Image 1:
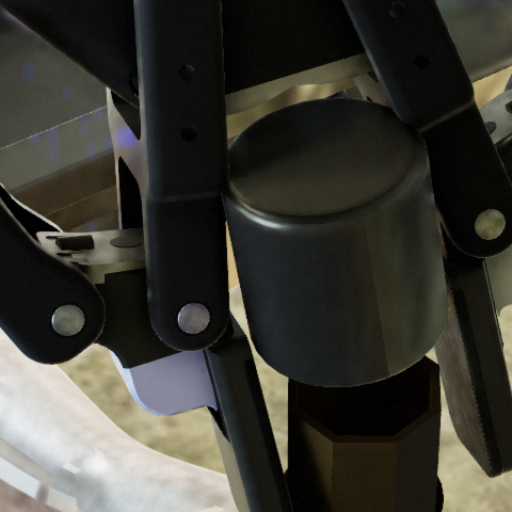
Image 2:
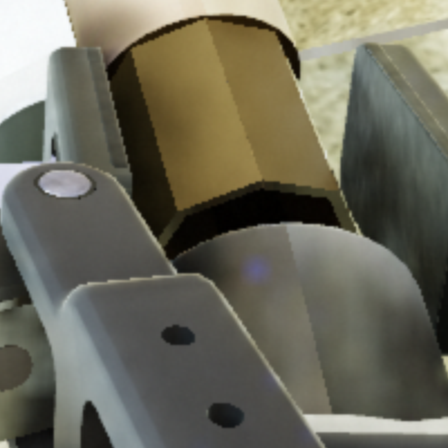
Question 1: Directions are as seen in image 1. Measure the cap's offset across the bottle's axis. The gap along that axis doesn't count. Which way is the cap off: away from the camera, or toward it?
away
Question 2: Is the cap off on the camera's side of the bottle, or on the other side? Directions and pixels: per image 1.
the other side
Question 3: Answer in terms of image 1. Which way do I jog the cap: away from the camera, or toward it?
toward
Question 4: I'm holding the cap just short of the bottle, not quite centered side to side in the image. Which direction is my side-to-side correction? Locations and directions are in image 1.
Rightward.
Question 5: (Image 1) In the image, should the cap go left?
No
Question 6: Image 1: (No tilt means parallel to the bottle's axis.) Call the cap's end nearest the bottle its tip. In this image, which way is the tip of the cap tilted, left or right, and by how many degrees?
Right, 8 degrees
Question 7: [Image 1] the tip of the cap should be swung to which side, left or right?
left
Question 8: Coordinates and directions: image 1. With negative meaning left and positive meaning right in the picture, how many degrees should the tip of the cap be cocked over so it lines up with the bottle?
-8°
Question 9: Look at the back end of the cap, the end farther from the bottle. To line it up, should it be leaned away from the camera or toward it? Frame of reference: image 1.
Toward it
